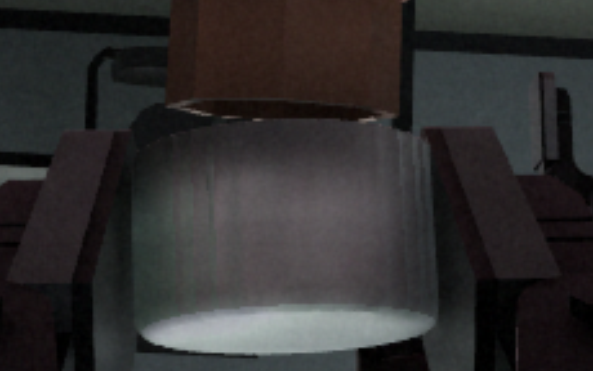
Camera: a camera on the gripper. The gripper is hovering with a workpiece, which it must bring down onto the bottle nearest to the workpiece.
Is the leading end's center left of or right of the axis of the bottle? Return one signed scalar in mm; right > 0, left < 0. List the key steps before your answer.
Leading end at (281, 158), bottle at (282, 111)
Gap along the axis ≈ 5.1 mm
Pushed straight on, it lands at (283, 104)
Its miss has a component of 1.2 px right
Scale that way ≈ 10.12 px/mm
Offset = 1.2 / 10.12 = 0.1 mm
Answer: 0.1
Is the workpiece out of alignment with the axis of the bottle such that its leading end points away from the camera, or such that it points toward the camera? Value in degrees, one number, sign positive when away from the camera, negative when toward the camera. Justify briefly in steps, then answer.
If it were straight, the workpiece would be seen about 86° from end-on
It's seen about 76° from end-on
Its tail end leans 86 - 76 = 10° toward the camera, so its leading end points away from the camera
Answer: 10
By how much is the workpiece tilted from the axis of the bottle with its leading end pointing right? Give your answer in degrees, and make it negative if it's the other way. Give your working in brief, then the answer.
Leading end at (281, 158)
10 mm back along its center line: (285, 264)
If it were straight, that would be at (276, 265)
The difference has a component of 8.9 px right
At about 10.67 px/mm, that's 8.9 / 10.67 = 0.8 mm
Its tail end leans asin(0.8 / 10) = 5° that way, so its leading end points left
Answer: -5
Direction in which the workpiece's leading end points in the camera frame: [-0.03, -0.91, 0.42]
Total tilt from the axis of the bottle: 11°
